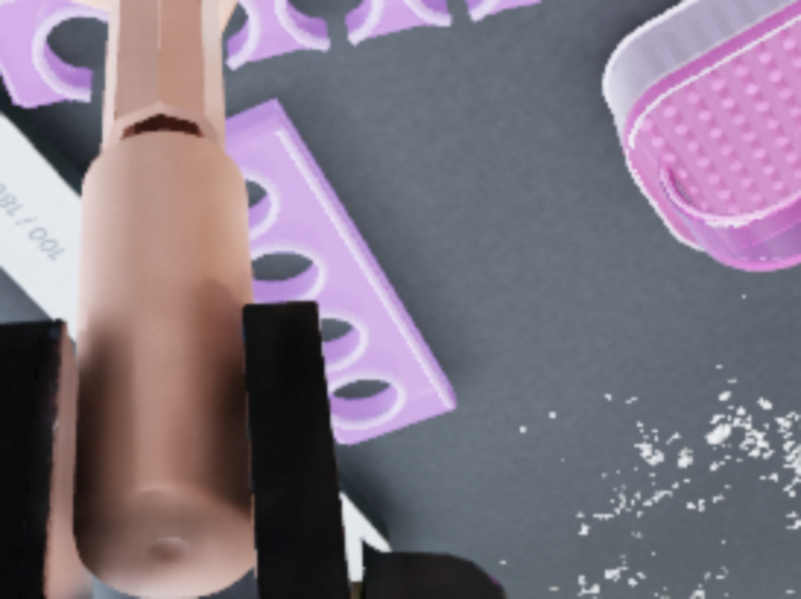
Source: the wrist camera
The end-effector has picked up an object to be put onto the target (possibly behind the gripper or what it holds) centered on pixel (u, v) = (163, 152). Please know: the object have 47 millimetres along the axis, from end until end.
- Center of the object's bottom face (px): [164, 196]
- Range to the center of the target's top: 15.3 cm
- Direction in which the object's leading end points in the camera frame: [-0.02, -0.71, 0.70]
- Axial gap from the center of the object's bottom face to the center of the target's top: 4.8 mm
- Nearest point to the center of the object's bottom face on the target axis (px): [163, 180]
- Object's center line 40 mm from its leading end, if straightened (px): [163, 493]

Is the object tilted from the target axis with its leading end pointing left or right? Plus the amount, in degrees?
Left, 1°

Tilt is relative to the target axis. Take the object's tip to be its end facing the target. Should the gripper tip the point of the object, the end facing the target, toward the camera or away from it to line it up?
Toward the camera

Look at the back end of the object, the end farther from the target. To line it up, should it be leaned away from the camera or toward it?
Away

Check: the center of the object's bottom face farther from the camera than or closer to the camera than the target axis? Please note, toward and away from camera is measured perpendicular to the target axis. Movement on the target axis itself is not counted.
Farther

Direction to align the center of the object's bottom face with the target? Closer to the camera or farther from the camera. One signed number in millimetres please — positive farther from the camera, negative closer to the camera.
-2.4
